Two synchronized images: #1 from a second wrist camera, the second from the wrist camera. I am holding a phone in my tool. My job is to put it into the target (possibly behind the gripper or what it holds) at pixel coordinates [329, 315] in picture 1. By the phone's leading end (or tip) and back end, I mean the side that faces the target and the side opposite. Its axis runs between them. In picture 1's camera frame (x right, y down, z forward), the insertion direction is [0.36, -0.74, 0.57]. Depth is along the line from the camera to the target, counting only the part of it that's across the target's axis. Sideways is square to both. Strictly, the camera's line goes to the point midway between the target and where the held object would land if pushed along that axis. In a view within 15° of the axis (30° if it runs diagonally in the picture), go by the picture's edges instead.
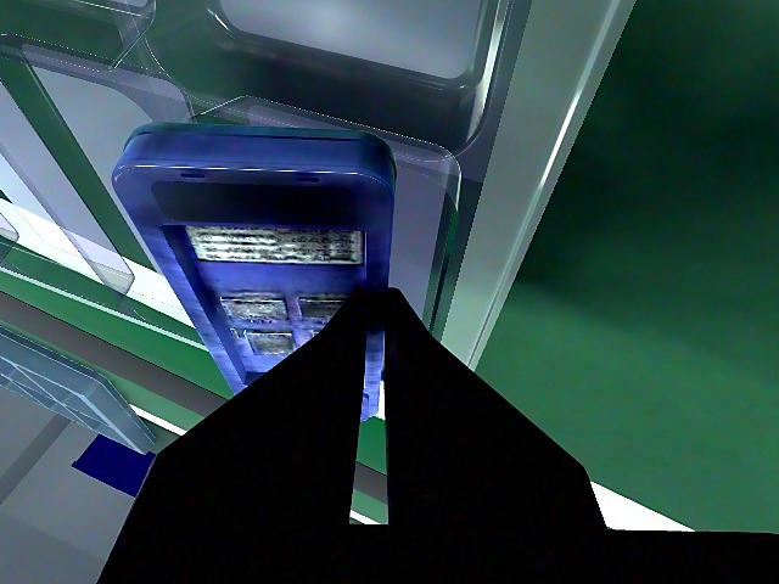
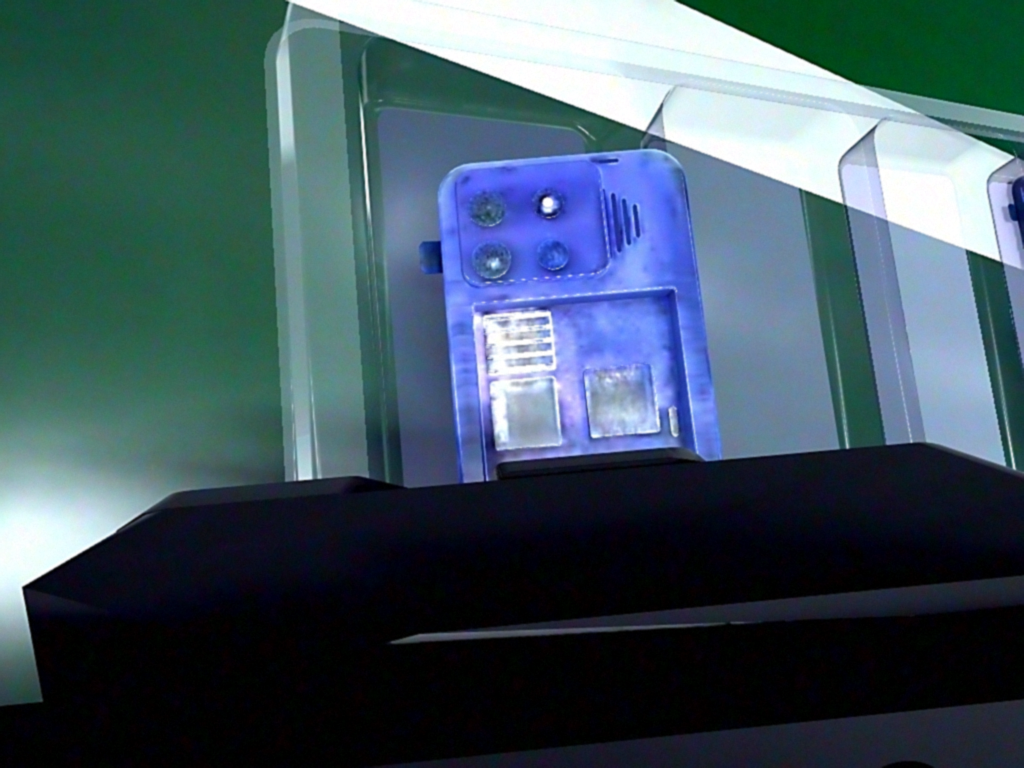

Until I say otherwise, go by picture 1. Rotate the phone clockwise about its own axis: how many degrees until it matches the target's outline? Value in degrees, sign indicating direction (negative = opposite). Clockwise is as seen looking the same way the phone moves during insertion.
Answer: -0.7
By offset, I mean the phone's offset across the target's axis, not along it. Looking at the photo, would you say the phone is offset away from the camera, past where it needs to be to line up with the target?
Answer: No
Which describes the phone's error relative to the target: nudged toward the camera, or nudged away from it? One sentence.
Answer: It's nudged toward the camera.
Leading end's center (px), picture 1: [306, 305]
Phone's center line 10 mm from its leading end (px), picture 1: [302, 332]
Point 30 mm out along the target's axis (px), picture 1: [292, 380]
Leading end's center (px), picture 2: [571, 452]
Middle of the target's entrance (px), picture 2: [537, 333]
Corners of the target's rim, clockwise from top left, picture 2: [352, 23], [637, 70], [708, 620], [400, 692]
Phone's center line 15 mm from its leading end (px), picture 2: [578, 451]
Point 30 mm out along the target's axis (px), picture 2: [593, 302]
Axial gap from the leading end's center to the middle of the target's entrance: 16.8 mm
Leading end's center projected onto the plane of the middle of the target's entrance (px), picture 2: [540, 455]
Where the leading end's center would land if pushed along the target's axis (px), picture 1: [329, 267]
